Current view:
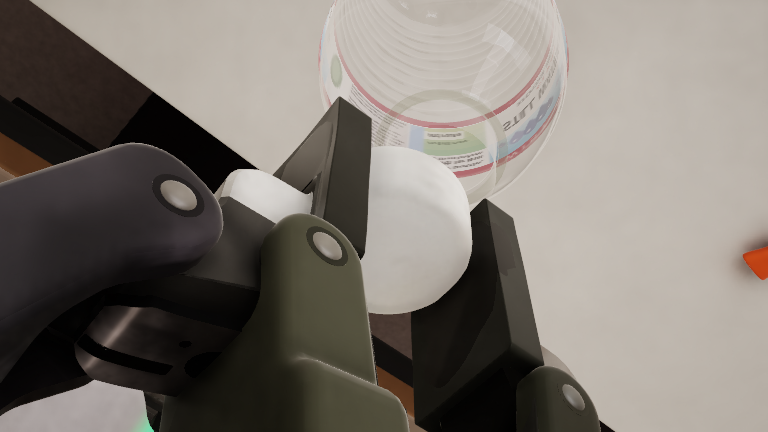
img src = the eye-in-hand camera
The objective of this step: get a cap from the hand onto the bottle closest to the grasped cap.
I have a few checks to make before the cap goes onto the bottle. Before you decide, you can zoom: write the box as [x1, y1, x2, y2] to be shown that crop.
[280, 0, 650, 370]
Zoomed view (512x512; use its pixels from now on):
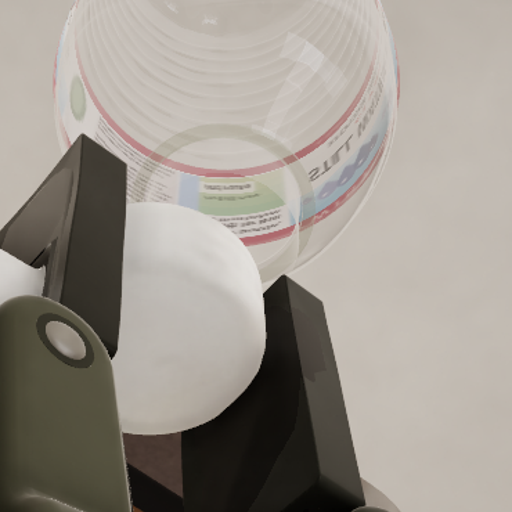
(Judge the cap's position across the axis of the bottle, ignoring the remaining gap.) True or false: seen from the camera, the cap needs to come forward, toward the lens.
False
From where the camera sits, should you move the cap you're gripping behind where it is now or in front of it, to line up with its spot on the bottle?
Behind
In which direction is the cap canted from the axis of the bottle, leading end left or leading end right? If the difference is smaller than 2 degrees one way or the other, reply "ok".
left
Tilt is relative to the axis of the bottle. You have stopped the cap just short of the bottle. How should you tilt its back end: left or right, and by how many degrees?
Left, 5°
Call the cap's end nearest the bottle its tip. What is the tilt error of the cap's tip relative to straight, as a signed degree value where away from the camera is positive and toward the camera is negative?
-2°
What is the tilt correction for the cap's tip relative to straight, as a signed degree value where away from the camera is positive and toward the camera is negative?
+2°
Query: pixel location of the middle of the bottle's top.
(219,244)
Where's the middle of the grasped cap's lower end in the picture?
(149,298)
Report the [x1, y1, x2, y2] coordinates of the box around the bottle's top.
[142, 173, 298, 310]
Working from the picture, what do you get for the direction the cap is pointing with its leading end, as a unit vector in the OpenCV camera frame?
[0.01, -0.56, 0.83]
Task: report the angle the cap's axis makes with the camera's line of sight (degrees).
34 degrees
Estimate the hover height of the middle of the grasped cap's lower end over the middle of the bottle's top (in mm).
19.4 mm
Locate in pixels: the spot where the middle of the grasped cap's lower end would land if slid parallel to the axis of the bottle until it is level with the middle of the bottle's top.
(161,226)
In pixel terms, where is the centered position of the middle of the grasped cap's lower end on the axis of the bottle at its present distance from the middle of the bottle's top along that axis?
(214,317)
